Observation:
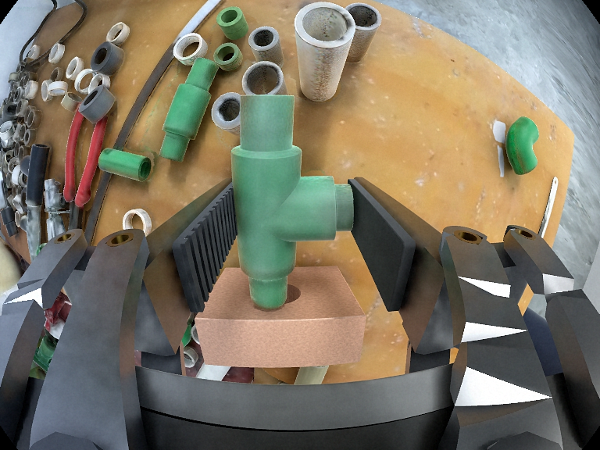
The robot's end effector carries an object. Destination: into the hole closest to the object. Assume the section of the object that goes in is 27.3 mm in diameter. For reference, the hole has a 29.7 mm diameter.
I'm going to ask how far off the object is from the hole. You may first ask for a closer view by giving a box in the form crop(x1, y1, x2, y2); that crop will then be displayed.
crop(140, 130, 430, 420)
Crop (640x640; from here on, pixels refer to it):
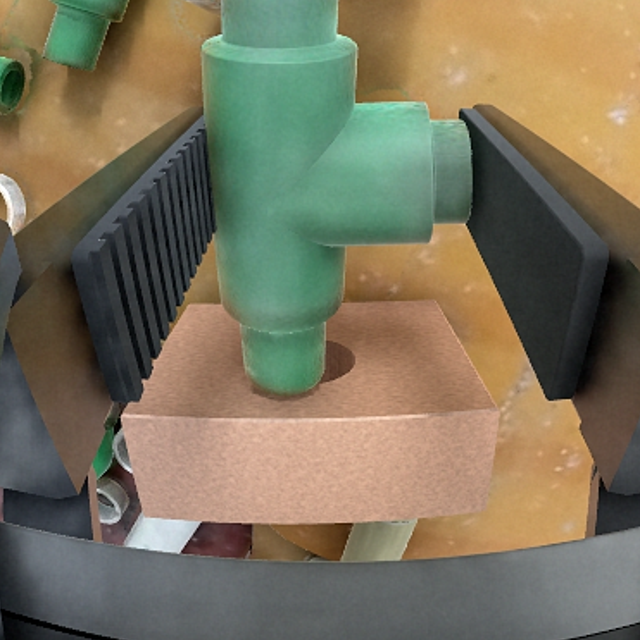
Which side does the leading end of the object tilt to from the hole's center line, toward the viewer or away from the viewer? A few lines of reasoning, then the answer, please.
If it were straight, the object would be seen about 63° from end-on
It's seen about 43° from end-on
Its tail end leans 63 - 43 = 20° toward the viewer, so its leading end points away from the viewer
So: away
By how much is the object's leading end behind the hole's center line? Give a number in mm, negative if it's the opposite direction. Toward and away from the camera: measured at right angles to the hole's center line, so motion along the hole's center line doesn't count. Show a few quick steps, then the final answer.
Leading end at (284, 367), hole at (301, 359)
Gap along the axis ≈ 5.6 mm
Pushed straight in, it lands at (285, 386)
Its miss has a component of 25.8 px toward the viewer
Scale that way ≈ 1.74 px/mm
Offset = 25.8 / 1.74 = 14.8 mm
So: -14.8
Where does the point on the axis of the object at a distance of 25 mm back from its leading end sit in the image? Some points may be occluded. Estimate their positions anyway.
(280, 289)
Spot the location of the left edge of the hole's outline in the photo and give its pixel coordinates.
(247, 361)
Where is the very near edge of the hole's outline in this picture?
(303, 385)
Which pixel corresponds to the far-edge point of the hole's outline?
(300, 338)
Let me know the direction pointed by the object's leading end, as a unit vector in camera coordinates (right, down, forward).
[-0.04, 0.86, 0.50]
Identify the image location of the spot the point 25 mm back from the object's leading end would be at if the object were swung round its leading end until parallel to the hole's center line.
(280, 271)
